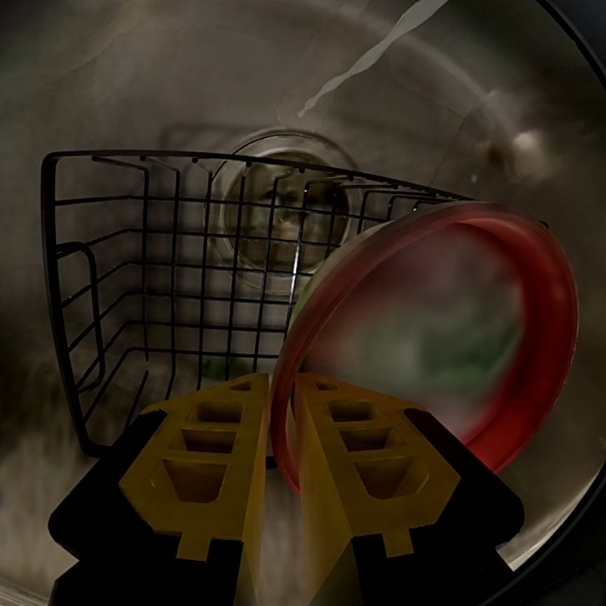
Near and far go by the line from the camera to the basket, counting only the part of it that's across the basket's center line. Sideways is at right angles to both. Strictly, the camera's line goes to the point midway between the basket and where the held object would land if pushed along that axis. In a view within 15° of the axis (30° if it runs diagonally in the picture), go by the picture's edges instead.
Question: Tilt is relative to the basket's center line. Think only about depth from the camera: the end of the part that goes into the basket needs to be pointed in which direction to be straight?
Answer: Toward the camera

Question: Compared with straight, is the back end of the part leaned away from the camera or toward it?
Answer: Toward the camera

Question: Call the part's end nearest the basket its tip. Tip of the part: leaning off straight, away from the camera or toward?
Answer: Away

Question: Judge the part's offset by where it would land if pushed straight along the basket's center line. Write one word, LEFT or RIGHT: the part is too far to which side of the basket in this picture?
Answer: RIGHT

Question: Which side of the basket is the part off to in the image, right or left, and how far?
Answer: Right, 31.5 mm
